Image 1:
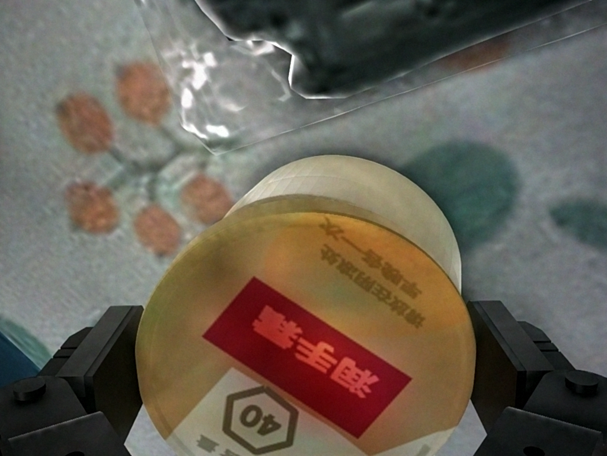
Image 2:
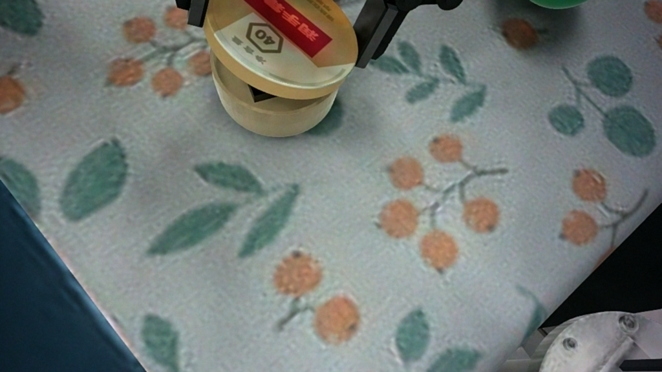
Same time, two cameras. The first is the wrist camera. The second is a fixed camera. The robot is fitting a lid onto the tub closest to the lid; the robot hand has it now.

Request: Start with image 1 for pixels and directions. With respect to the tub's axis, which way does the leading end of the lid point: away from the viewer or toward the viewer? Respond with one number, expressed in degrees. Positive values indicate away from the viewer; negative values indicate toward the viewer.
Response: 14

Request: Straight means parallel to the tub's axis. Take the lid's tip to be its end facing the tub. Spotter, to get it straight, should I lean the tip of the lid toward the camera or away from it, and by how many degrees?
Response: Toward the camera, 14°

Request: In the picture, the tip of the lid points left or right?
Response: left
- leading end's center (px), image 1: (305, 349)
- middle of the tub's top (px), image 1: (318, 317)
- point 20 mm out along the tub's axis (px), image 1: (293, 369)
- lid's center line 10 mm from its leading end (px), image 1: (305, 373)
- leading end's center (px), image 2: (280, 38)
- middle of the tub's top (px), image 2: (278, 55)
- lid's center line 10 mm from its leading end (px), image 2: (286, 23)
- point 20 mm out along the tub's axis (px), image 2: (278, 29)
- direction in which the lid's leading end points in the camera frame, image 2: [-0.39, 0.48, 0.79]
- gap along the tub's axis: 13.2 mm
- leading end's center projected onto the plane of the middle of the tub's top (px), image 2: (279, 55)
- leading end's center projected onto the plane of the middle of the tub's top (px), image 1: (320, 315)

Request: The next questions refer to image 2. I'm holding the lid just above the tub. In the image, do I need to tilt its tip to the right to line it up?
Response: Yes

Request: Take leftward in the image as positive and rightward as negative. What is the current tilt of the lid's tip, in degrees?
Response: 17°

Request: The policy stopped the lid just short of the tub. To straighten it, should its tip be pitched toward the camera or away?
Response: Its tip should be pitched away from the camera.
